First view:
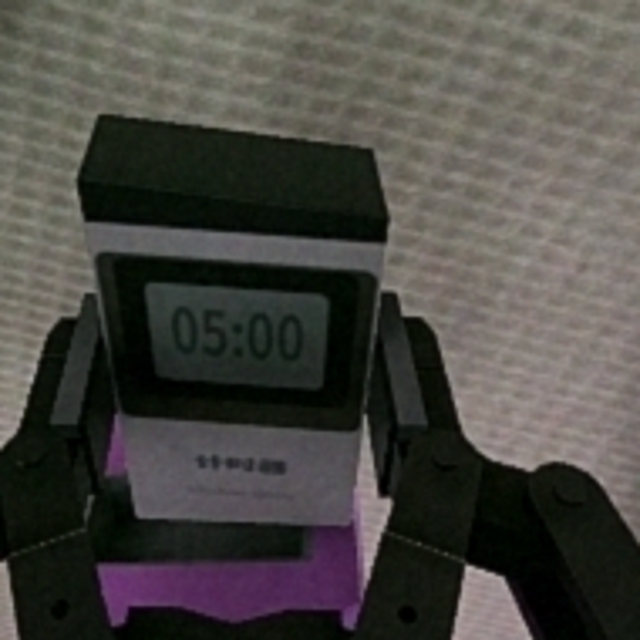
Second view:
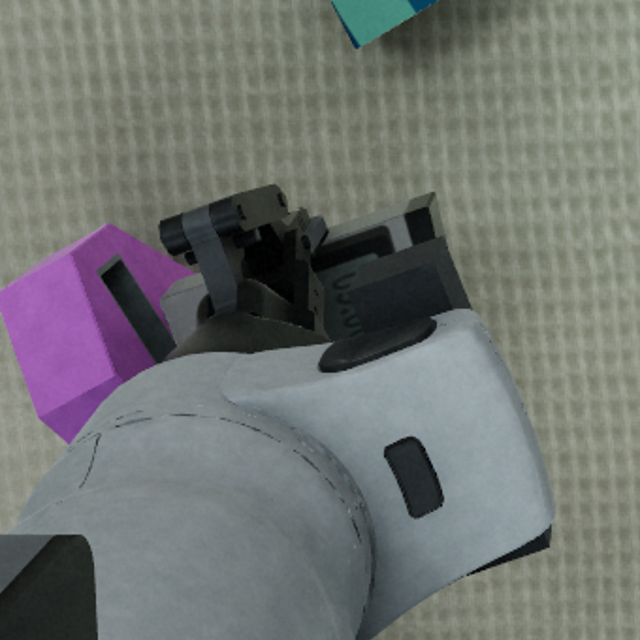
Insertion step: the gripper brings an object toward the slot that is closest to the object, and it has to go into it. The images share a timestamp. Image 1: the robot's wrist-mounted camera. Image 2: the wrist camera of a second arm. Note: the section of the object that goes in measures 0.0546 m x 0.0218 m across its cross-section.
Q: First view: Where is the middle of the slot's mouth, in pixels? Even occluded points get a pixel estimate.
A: [192, 514]
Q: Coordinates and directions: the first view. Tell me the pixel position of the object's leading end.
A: [243, 484]
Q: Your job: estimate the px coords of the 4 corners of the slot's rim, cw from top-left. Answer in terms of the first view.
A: [98, 477], [301, 467], [302, 557], [77, 563]
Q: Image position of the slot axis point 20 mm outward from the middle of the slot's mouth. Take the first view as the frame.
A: [175, 467]
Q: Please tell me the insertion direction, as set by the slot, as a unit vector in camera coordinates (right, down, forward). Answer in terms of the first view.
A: [0.20, 0.81, 0.55]
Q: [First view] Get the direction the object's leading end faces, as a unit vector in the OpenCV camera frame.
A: [0.00, 0.80, 0.60]
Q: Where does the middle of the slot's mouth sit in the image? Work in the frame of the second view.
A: [154, 334]
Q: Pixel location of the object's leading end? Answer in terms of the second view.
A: [192, 356]
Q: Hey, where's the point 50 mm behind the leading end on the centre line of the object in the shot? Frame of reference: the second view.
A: [319, 317]
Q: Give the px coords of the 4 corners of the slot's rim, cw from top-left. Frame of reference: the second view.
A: [100, 276], [120, 258], [204, 389], [188, 411]
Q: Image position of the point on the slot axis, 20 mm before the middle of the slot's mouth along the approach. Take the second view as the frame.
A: [201, 308]
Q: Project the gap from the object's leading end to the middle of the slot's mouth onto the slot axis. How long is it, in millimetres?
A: 6 mm
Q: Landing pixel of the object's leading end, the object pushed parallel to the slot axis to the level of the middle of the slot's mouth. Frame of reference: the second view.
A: [178, 364]
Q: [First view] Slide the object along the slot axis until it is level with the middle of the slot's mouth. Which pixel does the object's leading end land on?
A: [247, 497]
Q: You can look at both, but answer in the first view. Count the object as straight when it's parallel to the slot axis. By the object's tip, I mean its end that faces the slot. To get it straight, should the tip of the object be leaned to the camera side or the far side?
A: Lean it 6° to the camera side.
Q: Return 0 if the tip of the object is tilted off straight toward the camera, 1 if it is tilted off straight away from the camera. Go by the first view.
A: 1
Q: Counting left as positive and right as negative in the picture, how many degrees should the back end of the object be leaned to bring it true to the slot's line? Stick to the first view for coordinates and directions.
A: 10°
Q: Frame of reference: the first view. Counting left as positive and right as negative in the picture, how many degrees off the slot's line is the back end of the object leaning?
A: -10°
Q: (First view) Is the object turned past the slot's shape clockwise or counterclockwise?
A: counterclockwise
